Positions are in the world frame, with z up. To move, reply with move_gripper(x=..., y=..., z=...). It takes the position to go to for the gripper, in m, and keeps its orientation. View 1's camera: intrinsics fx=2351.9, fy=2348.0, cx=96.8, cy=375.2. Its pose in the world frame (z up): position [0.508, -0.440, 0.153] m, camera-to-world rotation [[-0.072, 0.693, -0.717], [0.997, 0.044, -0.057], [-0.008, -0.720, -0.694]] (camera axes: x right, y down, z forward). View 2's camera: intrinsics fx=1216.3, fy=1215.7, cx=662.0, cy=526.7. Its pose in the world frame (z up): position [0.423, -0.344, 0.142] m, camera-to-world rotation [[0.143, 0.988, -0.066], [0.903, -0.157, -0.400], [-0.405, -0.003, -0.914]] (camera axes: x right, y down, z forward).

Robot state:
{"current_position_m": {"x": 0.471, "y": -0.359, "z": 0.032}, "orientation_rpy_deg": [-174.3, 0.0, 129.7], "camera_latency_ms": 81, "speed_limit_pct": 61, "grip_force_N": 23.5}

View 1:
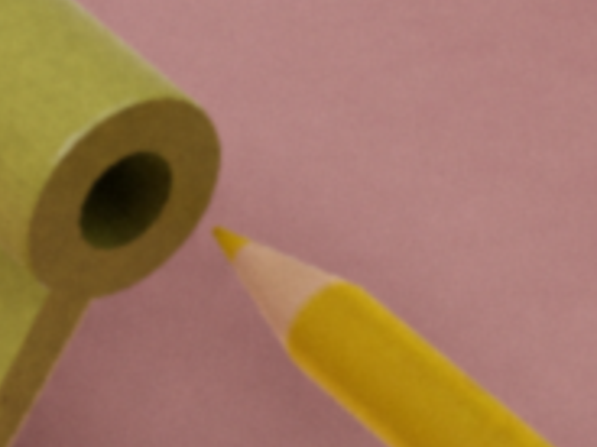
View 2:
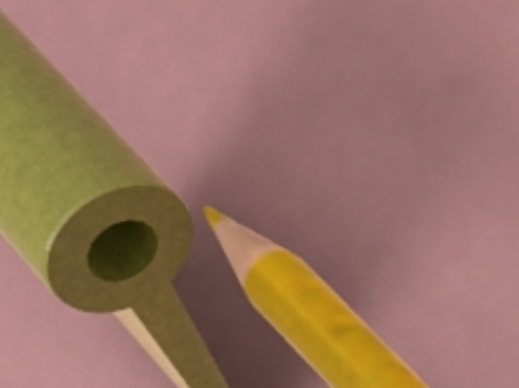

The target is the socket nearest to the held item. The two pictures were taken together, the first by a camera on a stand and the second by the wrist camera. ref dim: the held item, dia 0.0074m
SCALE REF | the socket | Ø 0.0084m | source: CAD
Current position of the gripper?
{"x": 0.471, "y": -0.359, "z": 0.032}
